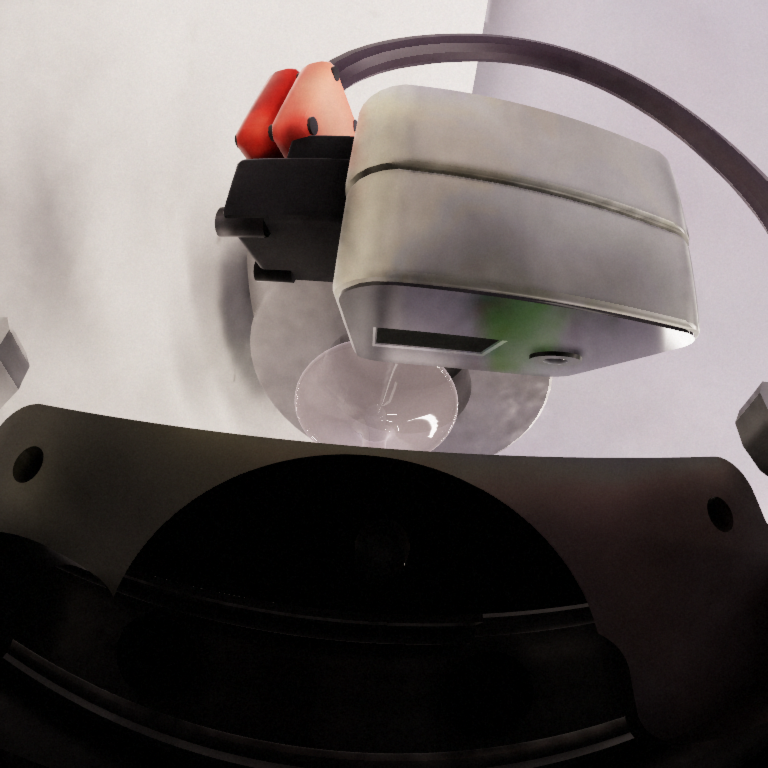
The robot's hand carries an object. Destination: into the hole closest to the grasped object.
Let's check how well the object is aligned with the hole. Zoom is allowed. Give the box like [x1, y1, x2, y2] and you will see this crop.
[230, 190, 540, 500]
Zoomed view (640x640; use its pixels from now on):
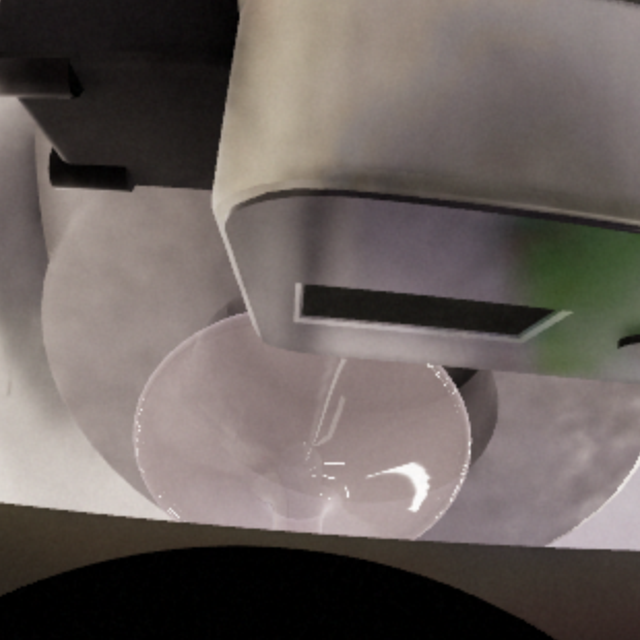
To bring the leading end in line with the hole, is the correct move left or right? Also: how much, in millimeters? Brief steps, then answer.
Leading end at x=301, y=448, hole at x=340, y=404
Gap along the axis ≈ 19.0 mm
Pushed straight in, it lands at x=317, y=386
Its miss has a component of 27.0 px left
Scale that way ≈ 4.41 px/mm
Offset = 27.0 / 4.41 = 6.1 mm
=> Right, 6.1 mm
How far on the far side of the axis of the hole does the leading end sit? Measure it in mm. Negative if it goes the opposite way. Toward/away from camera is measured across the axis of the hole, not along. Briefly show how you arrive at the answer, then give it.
Leading end at x=301, y=448, hole at x=340, y=404
Gap along the axis ≈ 19.0 mm
Pushed straight in, it lands at x=317, y=386
Its miss has a component of 12.0 px to the near side
Scale that way ≈ 3.12 px/mm
Offset = 12.0 / 3.12 = 3.8 mm
=> -3.8
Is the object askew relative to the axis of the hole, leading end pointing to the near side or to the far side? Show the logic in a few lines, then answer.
Leading end at x=301, y=448
10 mm back along its center line: x=299, y=481
If it were straight, that would be at x=292, y=485
The difference has a component of 4.7 px to the near side
At about 3.09 px/mm, that's 4.7 / 3.09 = 1.5 mm
Its back end leans asin(1.5 / 10) = 9° that way, so its leading end points to the far side
=> Far side
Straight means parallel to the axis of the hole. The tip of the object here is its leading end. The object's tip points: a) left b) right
a
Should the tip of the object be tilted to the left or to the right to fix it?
The tip should be tilted to the right.
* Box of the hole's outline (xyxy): [189, 275, 498, 502]
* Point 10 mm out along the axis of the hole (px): x=333, y=436
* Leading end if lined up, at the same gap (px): x=327, y=466
